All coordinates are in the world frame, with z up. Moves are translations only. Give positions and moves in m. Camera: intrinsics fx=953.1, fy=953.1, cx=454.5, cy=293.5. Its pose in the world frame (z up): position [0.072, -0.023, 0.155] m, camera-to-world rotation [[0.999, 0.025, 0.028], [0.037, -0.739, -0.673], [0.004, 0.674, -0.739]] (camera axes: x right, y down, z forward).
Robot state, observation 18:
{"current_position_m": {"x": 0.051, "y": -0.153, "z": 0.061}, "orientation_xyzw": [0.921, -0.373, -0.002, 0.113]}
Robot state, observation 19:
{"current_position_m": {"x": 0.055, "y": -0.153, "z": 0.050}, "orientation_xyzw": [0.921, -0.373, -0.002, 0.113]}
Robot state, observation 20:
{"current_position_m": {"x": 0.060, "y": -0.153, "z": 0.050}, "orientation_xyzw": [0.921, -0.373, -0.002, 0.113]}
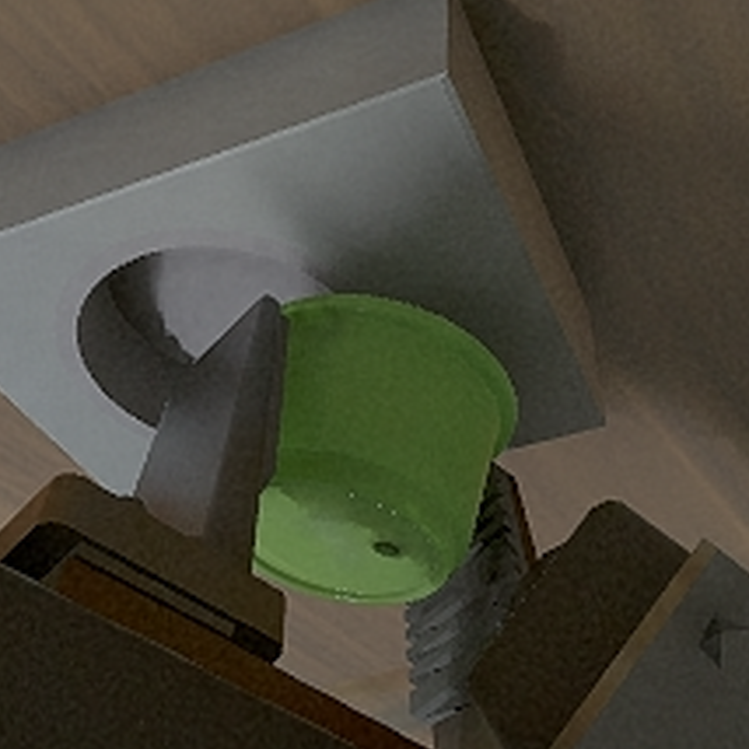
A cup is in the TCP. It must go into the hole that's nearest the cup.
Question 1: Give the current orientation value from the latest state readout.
[0.921, -0.373, -0.002, 0.113]
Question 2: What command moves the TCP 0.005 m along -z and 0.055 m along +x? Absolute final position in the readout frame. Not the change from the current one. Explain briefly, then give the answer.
Now at {"x": 0.060, "y": -0.153, "z": 0.050}
Move by {"x": 0.055, "y": 0.000, "z": -0.005}
x: 0.060 + 0.055 = 0.115
y: -0.153 + 0.000 = -0.153
z: 0.050 - 0.005 = 0.045
=> {"x": 0.115, "y": -0.153, "z": 0.045}
